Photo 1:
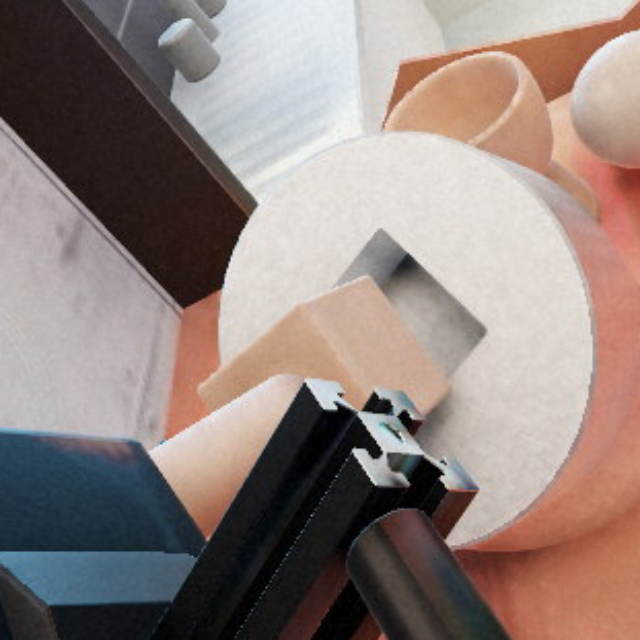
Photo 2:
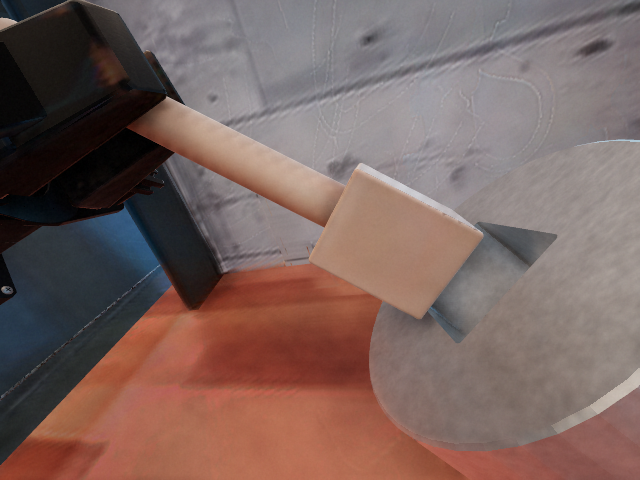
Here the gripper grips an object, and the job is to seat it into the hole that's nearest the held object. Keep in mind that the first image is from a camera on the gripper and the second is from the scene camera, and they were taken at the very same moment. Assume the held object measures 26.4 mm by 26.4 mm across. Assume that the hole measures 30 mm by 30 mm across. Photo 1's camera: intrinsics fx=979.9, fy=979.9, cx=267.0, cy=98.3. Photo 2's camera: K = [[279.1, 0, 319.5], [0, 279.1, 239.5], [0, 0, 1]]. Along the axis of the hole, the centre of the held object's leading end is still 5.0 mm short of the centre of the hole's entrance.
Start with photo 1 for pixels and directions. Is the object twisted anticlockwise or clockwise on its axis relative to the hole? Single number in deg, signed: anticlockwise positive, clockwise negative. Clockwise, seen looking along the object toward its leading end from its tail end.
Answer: -13
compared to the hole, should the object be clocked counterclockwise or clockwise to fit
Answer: counterclockwise
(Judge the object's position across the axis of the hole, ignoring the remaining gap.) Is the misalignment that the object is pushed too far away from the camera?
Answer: Yes
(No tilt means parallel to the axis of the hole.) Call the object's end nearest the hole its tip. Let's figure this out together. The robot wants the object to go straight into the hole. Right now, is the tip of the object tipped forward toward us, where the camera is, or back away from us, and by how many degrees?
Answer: Back away from us, 4 degrees.
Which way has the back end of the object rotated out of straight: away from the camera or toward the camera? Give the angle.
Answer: Toward the camera, 4°
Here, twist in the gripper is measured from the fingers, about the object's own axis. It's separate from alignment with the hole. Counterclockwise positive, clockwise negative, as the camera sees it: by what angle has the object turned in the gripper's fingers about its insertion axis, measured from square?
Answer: -18°
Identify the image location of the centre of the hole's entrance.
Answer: x=386, y=333
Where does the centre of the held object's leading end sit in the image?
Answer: x=361, y=367
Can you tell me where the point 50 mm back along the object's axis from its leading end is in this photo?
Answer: x=242, y=445
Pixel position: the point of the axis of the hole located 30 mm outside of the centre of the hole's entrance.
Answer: x=313, y=337
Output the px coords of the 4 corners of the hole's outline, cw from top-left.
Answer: x=380, y=226, x=489, y=330, x=393, y=446, x=294, y=335
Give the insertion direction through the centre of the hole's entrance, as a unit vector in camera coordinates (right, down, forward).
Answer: [0.52, 0.18, 0.83]
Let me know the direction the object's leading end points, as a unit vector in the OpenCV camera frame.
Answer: [0.44, 0.01, 0.90]
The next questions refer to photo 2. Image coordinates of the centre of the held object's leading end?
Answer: x=438, y=260
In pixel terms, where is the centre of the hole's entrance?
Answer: x=469, y=272
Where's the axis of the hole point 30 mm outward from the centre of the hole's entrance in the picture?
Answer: x=379, y=200
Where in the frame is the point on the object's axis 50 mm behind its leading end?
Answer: x=282, y=179
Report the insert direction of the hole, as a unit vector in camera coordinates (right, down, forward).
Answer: [0.79, 0.60, 0.08]
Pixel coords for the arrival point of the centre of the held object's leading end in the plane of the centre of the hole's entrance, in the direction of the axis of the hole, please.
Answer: x=452, y=271
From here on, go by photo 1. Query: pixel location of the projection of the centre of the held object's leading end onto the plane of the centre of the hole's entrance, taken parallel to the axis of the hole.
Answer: x=372, y=366
